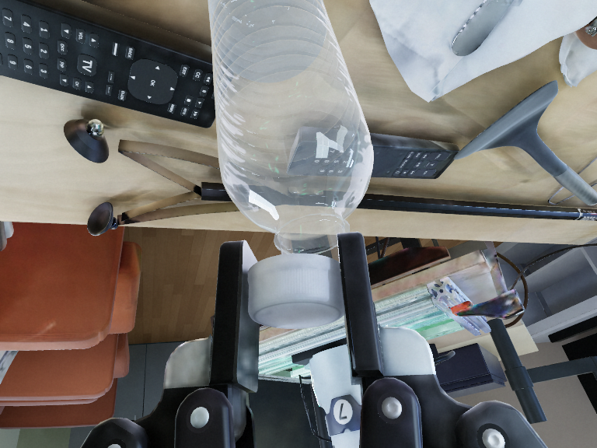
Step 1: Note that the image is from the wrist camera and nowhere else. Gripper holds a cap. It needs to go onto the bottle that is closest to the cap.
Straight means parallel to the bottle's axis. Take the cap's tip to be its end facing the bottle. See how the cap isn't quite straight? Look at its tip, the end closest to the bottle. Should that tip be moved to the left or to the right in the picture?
Left

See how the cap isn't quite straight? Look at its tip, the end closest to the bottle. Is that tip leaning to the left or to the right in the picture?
Right

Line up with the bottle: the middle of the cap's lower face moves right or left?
Right

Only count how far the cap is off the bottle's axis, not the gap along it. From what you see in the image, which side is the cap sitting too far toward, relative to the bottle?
The left

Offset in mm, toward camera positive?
17.8 mm

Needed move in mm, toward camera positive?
-17.8 mm
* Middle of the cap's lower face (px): [296, 274]
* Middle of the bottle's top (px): [312, 238]
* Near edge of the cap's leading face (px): [290, 252]
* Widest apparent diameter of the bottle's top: 78 px
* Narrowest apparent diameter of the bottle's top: 38 px
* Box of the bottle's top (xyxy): [274, 217, 350, 257]
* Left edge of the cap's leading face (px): [248, 278]
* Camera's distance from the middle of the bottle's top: 13.5 cm
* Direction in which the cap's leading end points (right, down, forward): [-0.03, -0.86, 0.51]
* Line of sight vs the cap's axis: 66.8 deg
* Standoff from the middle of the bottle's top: 20.5 mm
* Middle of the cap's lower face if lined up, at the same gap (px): [323, 292]
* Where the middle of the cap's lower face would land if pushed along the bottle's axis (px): [286, 215]
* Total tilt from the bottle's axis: 7.2 deg
